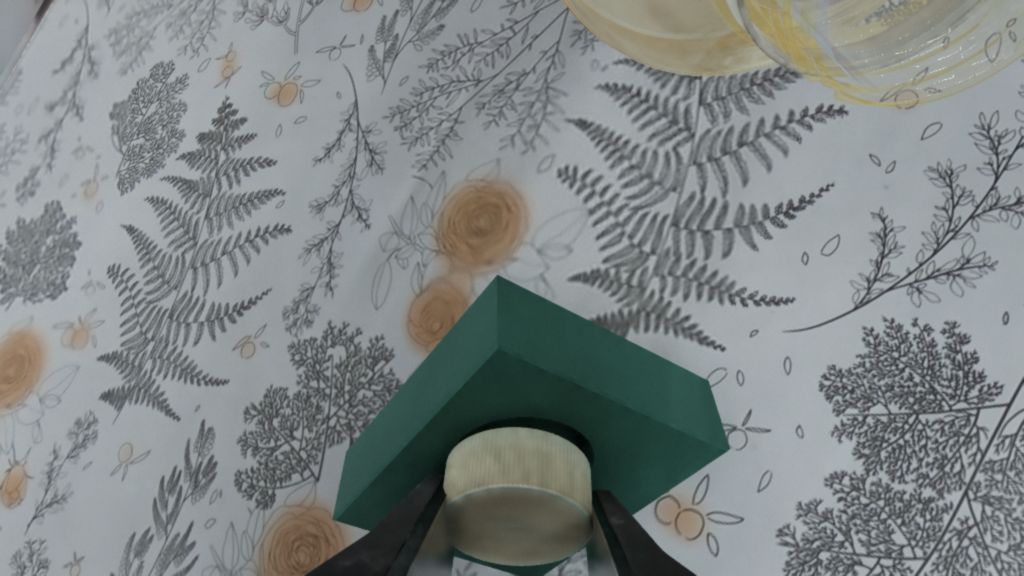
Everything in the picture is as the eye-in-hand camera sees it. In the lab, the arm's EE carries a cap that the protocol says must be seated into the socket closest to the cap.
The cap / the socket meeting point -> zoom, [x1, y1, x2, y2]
[370, 266, 680, 576]
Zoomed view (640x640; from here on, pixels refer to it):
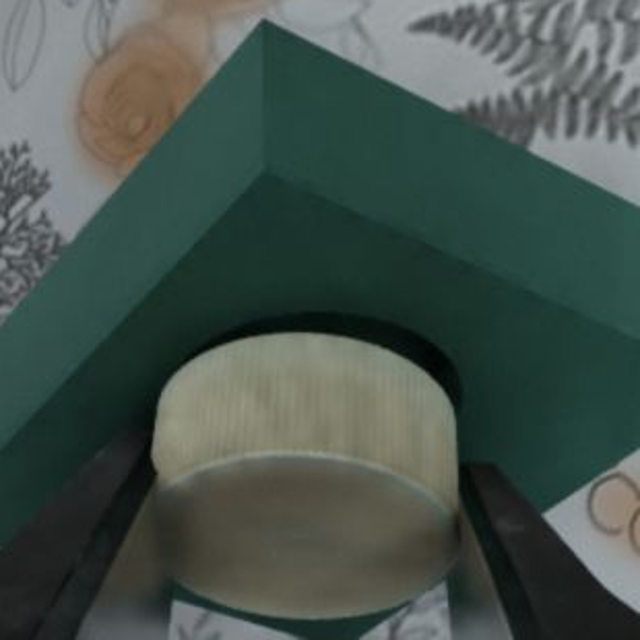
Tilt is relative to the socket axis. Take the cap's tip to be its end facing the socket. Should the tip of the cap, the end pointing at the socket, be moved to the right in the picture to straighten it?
No
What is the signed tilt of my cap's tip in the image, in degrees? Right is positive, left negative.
4°
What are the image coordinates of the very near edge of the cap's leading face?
[302, 331]
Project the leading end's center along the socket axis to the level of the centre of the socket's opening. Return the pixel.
[305, 393]
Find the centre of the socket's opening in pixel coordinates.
[315, 404]
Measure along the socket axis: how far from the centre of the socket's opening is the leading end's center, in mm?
3.6 mm
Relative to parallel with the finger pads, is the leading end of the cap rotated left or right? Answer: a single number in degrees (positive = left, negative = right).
-1
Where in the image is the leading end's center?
[305, 424]
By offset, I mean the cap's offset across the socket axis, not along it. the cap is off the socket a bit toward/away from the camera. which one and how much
toward, 1.9 mm
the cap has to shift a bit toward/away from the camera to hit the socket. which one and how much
away, 1.9 mm
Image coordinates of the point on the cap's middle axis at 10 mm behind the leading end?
[301, 513]
